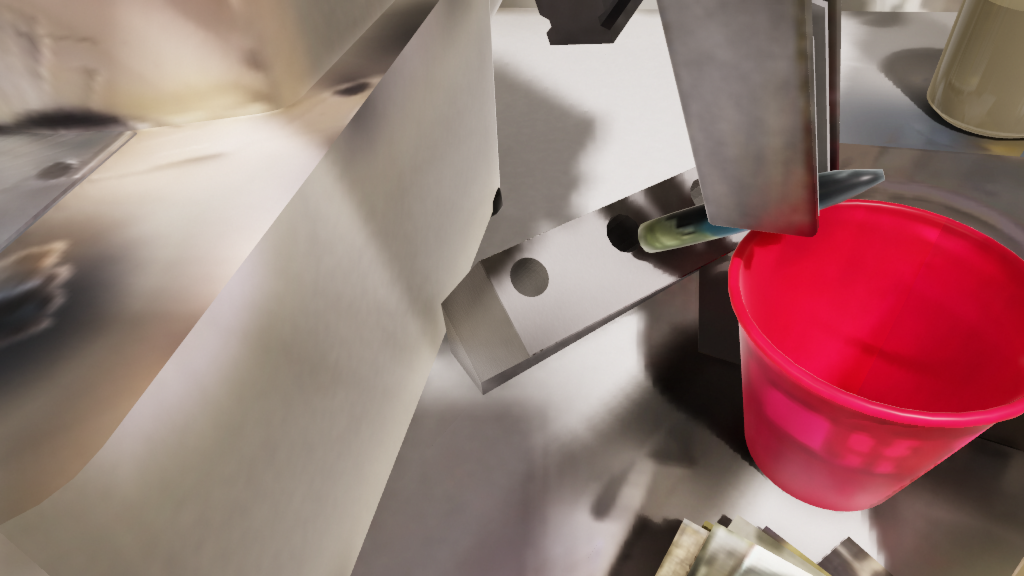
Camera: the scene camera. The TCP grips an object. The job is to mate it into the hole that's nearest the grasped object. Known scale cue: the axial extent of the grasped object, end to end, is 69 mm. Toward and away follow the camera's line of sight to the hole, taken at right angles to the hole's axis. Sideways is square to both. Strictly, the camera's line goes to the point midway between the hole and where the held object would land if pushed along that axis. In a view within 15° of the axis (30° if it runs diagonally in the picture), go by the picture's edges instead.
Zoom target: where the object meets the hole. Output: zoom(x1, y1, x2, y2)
zoom(560, 150, 740, 330)
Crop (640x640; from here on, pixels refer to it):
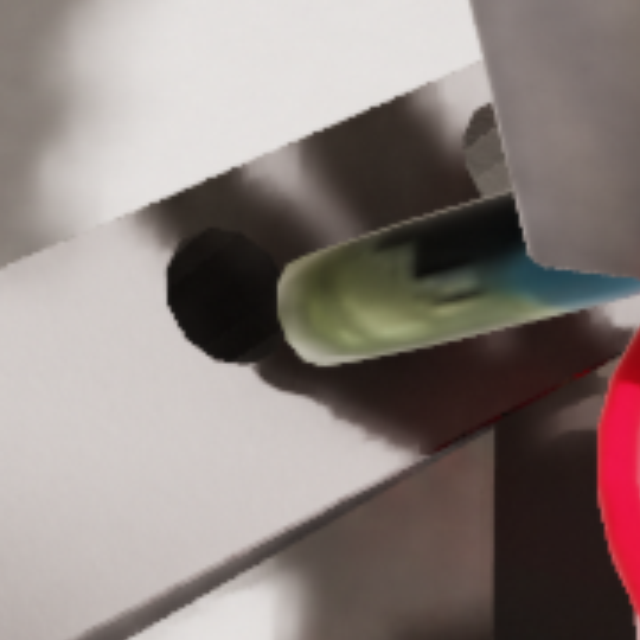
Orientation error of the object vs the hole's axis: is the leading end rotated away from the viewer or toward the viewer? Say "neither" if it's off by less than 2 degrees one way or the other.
Toward
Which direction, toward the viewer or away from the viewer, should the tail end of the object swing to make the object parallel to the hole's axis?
Toward
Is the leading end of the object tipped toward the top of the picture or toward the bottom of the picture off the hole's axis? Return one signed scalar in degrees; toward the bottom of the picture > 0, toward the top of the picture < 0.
-15
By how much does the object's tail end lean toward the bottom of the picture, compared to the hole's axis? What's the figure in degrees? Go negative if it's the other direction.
+15
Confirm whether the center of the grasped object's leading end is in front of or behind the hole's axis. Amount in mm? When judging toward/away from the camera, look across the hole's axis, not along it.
Behind, 0.2 mm
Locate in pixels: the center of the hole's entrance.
(228, 296)
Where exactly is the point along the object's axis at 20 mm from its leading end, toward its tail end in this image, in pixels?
(499, 261)
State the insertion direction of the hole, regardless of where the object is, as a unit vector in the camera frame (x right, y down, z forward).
[-0.32, 0.27, 0.91]
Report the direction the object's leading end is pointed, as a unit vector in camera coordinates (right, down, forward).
[-0.58, 0.14, 0.80]
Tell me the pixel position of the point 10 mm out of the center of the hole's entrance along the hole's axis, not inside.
(283, 256)
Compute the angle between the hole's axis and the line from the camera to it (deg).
35 degrees
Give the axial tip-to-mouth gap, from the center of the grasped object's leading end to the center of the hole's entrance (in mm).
8.6 mm
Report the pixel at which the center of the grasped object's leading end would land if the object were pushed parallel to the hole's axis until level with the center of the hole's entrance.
(265, 344)
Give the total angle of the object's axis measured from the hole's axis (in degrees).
18 degrees
